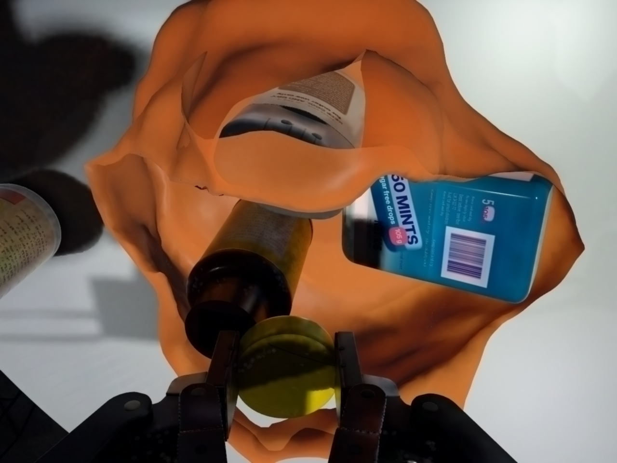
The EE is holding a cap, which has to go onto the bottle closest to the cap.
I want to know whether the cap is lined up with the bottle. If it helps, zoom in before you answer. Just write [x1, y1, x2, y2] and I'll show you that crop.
[70, 93, 440, 463]
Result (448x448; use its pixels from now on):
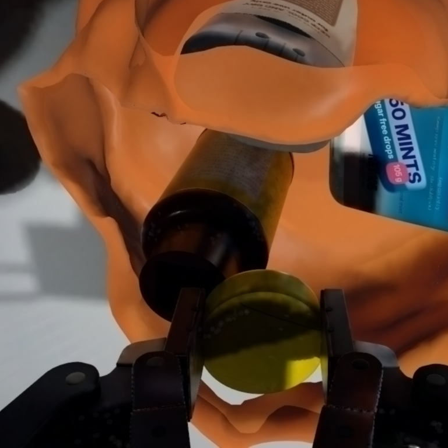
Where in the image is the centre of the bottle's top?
(184, 290)
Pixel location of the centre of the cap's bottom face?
(261, 318)
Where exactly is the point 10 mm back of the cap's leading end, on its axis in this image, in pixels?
(262, 339)
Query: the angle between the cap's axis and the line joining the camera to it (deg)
41
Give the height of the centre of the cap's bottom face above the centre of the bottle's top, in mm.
6.9
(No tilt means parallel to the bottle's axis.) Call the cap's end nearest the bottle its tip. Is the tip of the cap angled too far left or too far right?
Too far left
